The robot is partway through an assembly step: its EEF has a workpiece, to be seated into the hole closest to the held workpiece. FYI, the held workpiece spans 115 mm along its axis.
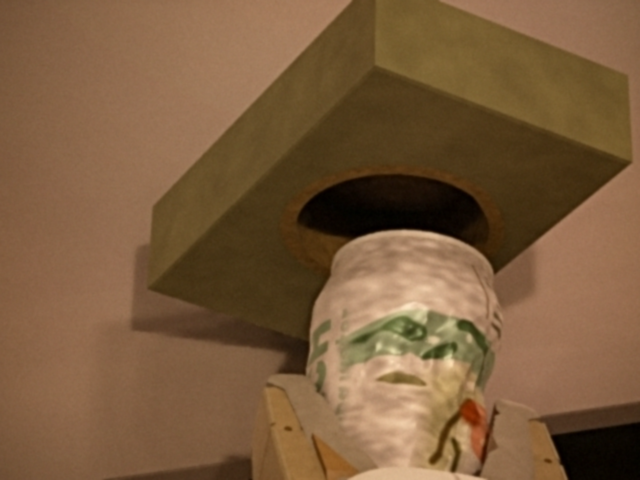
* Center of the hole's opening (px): (393, 229)
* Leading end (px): (412, 270)
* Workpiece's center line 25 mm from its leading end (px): (407, 335)
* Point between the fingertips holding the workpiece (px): (397, 399)
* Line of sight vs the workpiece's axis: 60.0°
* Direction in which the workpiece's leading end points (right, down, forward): [0.08, -0.86, 0.51]
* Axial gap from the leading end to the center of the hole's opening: 10.5 mm
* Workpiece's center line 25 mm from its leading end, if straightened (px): (412, 334)
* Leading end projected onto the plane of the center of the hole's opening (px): (412, 244)
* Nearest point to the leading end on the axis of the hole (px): (393, 256)

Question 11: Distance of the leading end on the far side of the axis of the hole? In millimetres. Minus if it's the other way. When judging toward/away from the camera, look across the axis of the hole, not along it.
+9.1

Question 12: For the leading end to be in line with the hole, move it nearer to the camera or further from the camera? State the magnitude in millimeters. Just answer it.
Nearer, 9.1 mm

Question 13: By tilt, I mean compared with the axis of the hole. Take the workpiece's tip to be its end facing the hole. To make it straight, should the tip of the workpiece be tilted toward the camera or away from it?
The tip should be tilted 2.6° away from the camera.

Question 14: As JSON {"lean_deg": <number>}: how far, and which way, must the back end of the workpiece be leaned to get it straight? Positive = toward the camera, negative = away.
{"lean_deg": 2.6}
